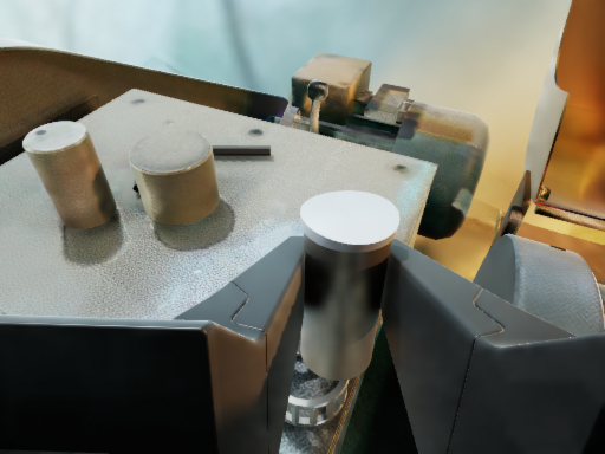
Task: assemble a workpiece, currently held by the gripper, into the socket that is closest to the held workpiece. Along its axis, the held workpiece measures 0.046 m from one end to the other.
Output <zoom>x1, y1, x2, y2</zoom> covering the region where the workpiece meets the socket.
<zoom>160, 184, 430, 454</zoom>
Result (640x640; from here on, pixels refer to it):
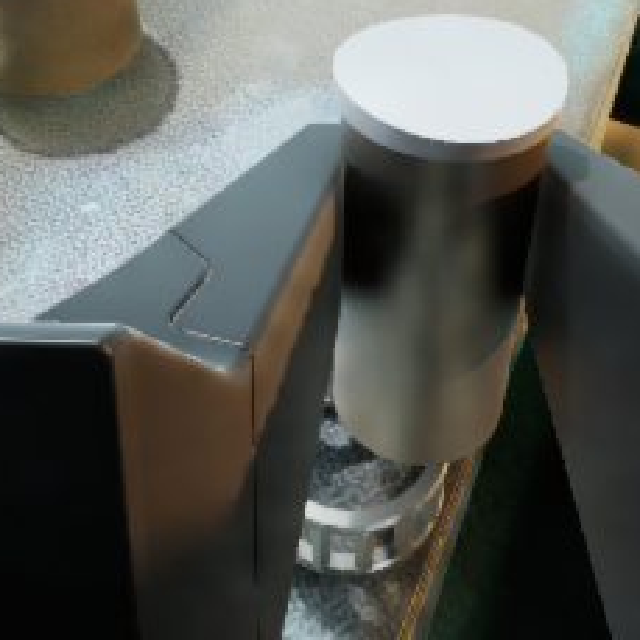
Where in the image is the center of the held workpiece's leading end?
(417, 396)
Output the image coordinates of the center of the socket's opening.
(348, 425)
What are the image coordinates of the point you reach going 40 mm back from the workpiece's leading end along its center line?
(444, 118)
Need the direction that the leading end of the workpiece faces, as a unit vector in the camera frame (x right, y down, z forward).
[-0.02, 0.83, 0.56]
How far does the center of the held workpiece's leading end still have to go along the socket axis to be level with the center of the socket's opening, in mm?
3 mm
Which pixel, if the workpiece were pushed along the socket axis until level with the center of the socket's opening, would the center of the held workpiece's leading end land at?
(415, 410)
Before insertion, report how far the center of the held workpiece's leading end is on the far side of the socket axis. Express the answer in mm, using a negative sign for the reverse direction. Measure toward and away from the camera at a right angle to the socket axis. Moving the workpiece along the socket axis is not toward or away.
+3
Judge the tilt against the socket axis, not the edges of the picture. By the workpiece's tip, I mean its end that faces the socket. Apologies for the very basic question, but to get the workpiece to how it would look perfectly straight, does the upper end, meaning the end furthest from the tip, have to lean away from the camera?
No
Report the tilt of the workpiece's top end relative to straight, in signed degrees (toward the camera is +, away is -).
-9°
